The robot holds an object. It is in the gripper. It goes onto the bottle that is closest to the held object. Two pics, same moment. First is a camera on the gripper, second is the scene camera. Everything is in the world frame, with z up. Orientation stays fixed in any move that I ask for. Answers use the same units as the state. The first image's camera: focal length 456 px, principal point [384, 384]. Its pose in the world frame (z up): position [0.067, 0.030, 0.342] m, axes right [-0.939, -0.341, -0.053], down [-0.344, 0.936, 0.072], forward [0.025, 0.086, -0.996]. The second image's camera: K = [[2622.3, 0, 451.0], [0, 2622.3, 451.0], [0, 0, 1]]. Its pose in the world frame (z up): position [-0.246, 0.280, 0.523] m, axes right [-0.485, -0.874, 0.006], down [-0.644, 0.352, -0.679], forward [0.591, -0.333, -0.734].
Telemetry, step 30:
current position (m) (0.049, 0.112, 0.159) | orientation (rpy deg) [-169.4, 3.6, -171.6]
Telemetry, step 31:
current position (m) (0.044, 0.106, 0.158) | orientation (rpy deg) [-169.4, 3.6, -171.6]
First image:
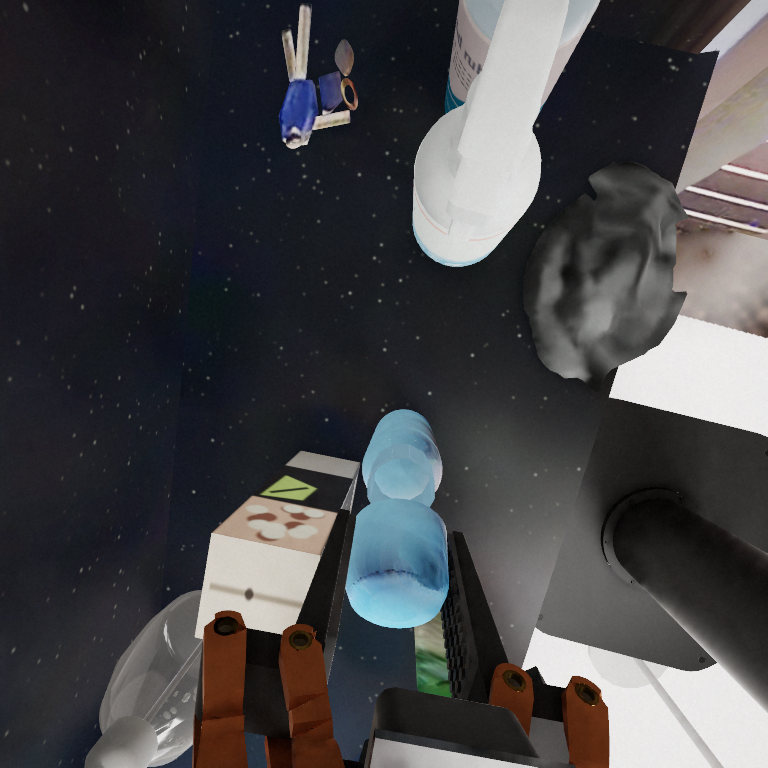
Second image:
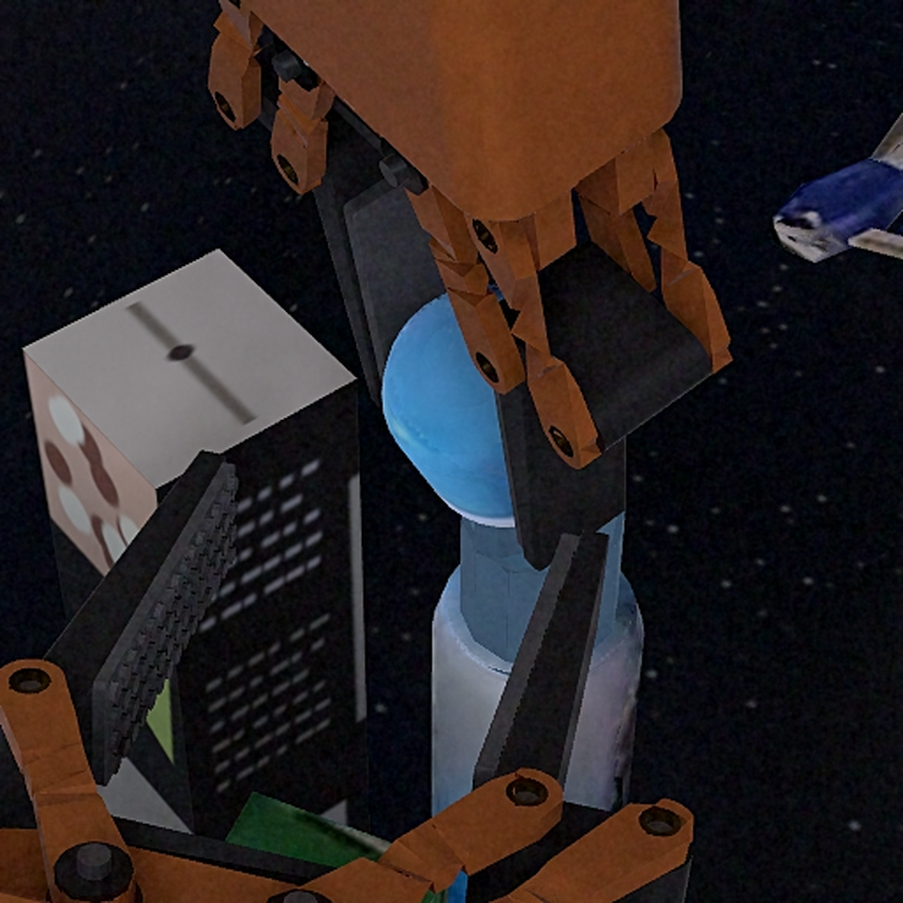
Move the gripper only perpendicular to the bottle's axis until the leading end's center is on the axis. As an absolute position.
(0.047, 0.098, 0.158)

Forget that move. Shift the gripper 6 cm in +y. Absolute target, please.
(0.044, 0.166, 0.158)

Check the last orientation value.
[-169.4, 3.6, -171.6]

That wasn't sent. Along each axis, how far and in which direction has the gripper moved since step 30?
(-0.005, -0.006, -0.001)
